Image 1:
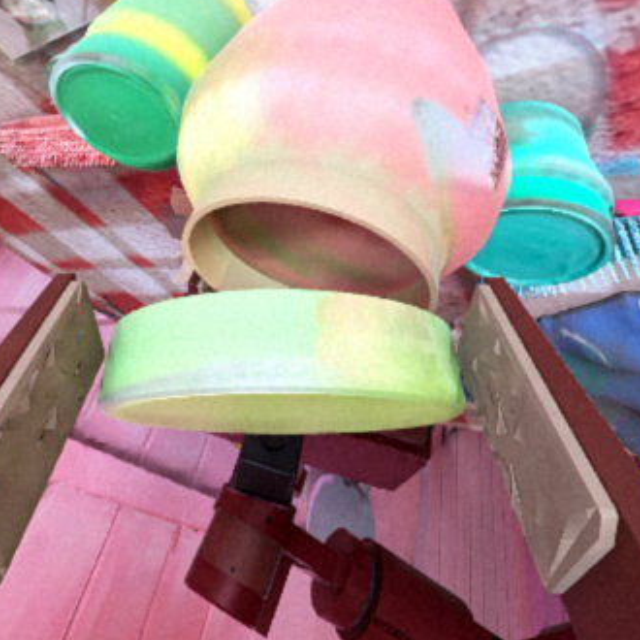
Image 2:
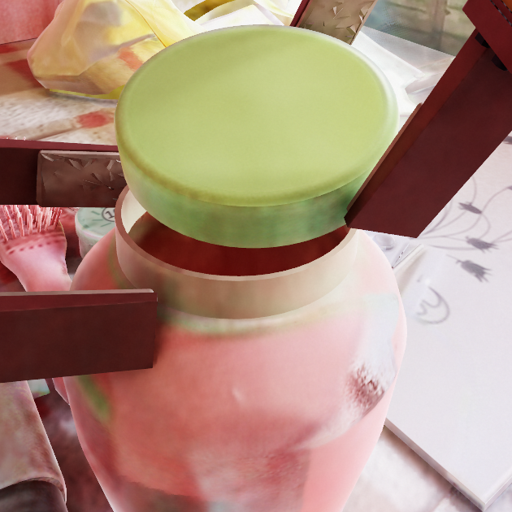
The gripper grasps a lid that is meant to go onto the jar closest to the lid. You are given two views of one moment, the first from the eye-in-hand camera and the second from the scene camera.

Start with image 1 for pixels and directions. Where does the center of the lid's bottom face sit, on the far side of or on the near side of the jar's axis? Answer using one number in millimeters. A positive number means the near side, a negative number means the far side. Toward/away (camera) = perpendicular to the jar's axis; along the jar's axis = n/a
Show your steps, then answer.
Image 1: leading end at x=282, y=347, jar at x=302, y=281
Image 2: leading end at x=260, y=139, jar at x=240, y=202
Let g be the gap along the axis, d the offset away from image 1's camera, and s the offset to the right in image 1
s ≈ -0.4 mm
In image 1 it looks 17.6 mm out along the axis: 0.89 g + 0.46 d = 17.6
In image 2 it looks 5.6 mm across the axis (right is positive): -1.0 d + 0.07 s = 5.6
Solving: g = 22.7 mm, d = -5.6 mm
Answer: +5.6
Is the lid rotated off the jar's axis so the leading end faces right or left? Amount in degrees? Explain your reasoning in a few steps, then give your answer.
Leading end at x=282, y=347
10 mm back along its center line: x=282, y=390
If it were straight, that would be at x=271, y=387
The difference has a component of 11.0 px right
At about 4.09 px/mm, that's 11.0 / 4.09 = 2.7 mm
Its back end leans asin(2.7 / 10) = 16° that way, so its leading end points left
Answer: left, 16 deg
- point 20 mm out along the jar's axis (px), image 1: x=285, y=345
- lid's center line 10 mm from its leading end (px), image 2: x=259, y=115
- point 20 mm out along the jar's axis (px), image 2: x=242, y=148
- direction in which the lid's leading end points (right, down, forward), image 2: [-0.04, 0.76, 0.65]
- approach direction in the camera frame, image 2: [-0.08, 0.91, 0.41]
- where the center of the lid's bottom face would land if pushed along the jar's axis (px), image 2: x=258, y=201
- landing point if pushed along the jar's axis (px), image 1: x=303, y=272
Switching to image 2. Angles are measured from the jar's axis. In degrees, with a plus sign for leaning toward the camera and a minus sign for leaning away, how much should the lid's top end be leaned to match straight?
-16°
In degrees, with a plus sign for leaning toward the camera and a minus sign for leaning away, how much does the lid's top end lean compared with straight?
+16°
